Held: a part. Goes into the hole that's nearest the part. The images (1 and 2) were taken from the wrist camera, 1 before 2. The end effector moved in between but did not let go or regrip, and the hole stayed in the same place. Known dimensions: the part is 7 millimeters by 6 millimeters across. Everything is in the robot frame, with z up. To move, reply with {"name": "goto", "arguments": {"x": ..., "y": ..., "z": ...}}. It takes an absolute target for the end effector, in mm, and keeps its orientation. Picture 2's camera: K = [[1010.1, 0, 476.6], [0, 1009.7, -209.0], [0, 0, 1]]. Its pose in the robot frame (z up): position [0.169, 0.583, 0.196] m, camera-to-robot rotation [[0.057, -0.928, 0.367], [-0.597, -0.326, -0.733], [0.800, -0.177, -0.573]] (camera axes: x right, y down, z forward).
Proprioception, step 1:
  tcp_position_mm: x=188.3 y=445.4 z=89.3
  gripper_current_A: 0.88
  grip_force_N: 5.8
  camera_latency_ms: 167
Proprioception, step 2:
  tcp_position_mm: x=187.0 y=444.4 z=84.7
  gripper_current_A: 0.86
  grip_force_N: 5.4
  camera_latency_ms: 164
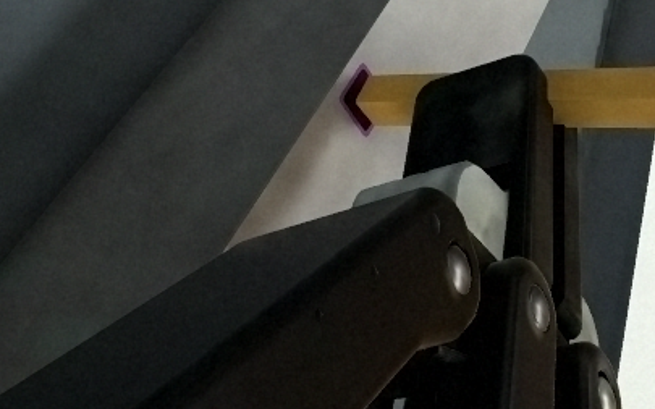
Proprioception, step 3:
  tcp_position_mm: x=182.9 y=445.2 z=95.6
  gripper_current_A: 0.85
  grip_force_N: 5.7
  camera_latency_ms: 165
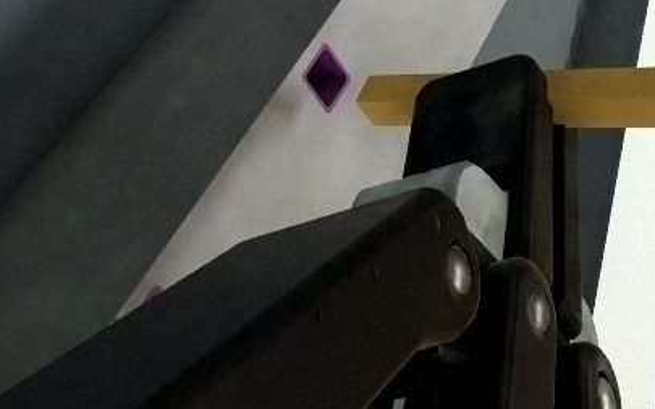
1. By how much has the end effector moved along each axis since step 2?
x=-4.1 y=0.8 z=10.9
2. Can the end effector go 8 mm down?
{"name": "goto", "arguments": {"x": 182.9, "y": 445.2, "z": 87.6}}
